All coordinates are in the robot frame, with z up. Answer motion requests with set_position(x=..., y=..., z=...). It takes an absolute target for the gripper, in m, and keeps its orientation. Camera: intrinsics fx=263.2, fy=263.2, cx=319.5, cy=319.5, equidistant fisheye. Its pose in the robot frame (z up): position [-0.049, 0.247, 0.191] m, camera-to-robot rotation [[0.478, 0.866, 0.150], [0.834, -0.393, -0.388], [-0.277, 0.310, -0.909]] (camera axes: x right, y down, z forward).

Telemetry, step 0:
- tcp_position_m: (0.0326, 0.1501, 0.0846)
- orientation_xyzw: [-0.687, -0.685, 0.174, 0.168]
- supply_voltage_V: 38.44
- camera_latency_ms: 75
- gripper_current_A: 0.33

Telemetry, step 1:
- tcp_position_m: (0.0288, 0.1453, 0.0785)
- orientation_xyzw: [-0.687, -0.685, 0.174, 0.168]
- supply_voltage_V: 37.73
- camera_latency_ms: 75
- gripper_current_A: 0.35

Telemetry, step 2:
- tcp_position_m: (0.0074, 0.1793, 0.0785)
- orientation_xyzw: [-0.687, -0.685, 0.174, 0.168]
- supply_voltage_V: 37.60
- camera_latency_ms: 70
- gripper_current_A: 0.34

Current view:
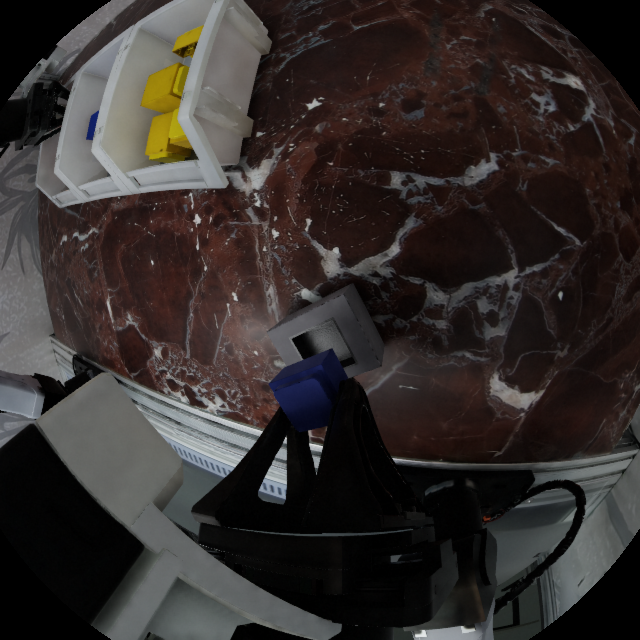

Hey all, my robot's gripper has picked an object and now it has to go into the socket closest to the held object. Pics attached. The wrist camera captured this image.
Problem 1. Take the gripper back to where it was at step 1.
set_position(x=0.0288, y=0.1453, z=0.0785)
